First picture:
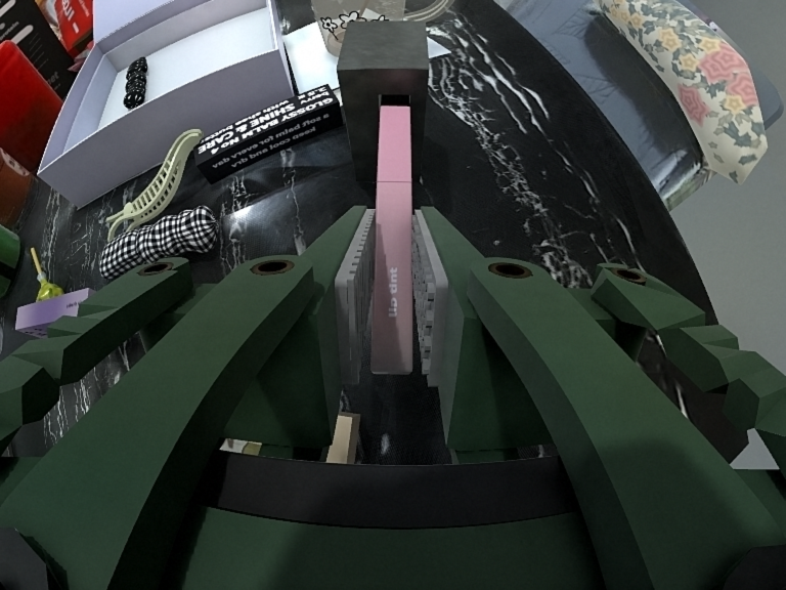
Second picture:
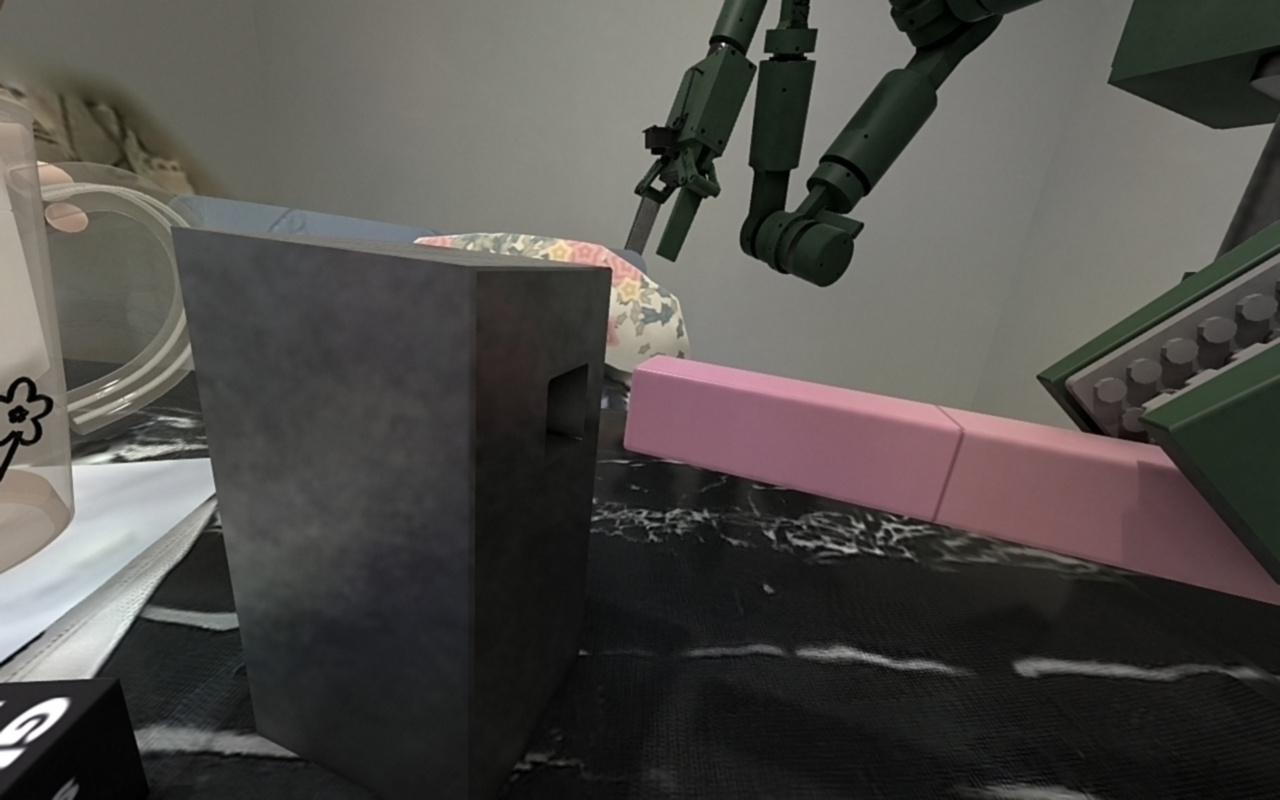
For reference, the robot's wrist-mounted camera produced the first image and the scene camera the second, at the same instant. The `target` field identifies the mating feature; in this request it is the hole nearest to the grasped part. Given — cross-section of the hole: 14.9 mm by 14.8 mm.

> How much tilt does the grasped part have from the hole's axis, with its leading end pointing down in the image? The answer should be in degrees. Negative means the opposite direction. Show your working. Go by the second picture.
Leading end at (639, 398)
50 mm back along its center line: (993, 472)
If it were straight, that would be at (997, 469)
The difference has a component of 3.5 px down in the image
At about 7.52 px/mm, that's 3.5 / 7.52 = 0.5 mm
Its back end leans asin(0.5 / 50) = 1° that way, so its leading end points up in the image
Answer: -1
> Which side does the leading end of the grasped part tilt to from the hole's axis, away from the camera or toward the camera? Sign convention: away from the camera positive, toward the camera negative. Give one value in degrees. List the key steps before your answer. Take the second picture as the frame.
If it were straight, the grasped part would be seen about 74° from end-on
It's seen about 75° from end-on
Its back end leans 75 - 74 = 1° away from the camera, so its leading end points toward the camera
Answer: -1
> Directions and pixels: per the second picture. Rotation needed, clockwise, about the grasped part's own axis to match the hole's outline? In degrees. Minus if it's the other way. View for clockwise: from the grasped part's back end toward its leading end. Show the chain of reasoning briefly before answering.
Across its leading end, its midline runs from (634, 436) to (645, 359)
Matched to the hole, that would run from (635, 436) to (644, 359)
So it's rolled about 1° clockwise
Answer: -1
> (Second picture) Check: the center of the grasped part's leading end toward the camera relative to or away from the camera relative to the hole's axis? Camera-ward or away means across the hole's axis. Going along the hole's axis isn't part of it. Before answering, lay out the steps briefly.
The second picture: leading end at (639, 398), hole at (567, 412)
The first picture: leading end at (395, 115), hole at (394, 105)
Let g be the gap along the axis, d the offset away from the second picture's camera, and s the offset downward in the second picture
s ≈ -4.7 mm
In the second picture it looks 10.7 mm out along the axis: 0.92 g + 0.4 d + 0.01 s = 10.7
In the first picture it looks 0.5 mm across the axis (right is positive): 0.95 d - 0.3 s = 0.5
Solving: g = 12.1 mm, d = -1.0 mm
Answer: Toward
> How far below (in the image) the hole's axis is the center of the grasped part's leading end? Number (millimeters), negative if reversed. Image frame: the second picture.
-4.7
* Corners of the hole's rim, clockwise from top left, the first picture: (378, 94), (410, 94), (409, 116), (379, 116)
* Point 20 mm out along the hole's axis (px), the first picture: (393, 134)
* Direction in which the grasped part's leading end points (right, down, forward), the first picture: [0.01, -0.96, 0.28]
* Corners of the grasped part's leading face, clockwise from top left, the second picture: (632, 365), (656, 353), (646, 425), (621, 449)
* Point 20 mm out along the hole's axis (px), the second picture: (682, 437)
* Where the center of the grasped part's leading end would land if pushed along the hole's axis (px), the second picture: (571, 385)
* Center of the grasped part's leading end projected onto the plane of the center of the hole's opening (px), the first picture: (395, 98)
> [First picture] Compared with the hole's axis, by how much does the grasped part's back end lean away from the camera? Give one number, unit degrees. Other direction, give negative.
1
